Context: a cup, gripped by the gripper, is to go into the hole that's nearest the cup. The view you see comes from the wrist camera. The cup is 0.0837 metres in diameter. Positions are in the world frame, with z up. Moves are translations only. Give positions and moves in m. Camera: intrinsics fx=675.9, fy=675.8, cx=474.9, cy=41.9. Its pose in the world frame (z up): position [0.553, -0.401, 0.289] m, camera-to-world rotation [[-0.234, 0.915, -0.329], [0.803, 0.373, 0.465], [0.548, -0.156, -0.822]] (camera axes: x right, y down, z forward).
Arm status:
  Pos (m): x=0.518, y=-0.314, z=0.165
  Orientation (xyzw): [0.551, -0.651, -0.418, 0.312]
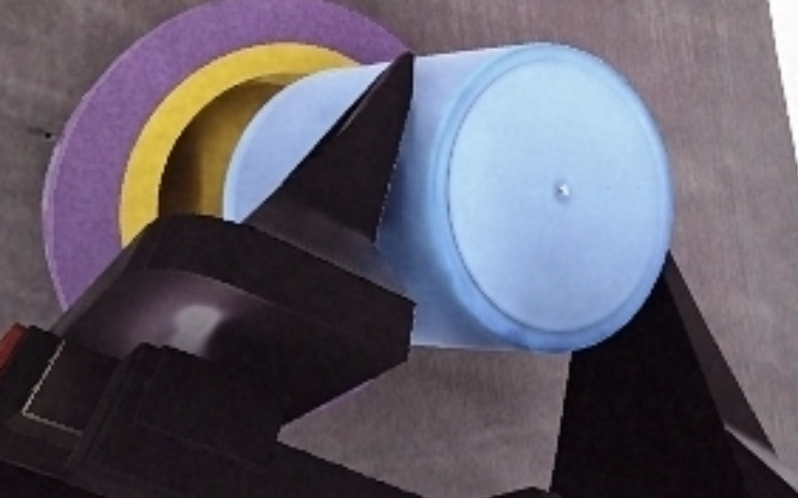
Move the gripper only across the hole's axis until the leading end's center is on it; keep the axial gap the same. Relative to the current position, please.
x=0.004, y=-0.013, z=0.000
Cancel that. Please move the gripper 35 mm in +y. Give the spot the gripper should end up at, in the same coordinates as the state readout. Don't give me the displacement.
x=0.518, y=-0.279, z=0.165
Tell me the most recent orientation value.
[0.551, -0.651, -0.418, 0.312]
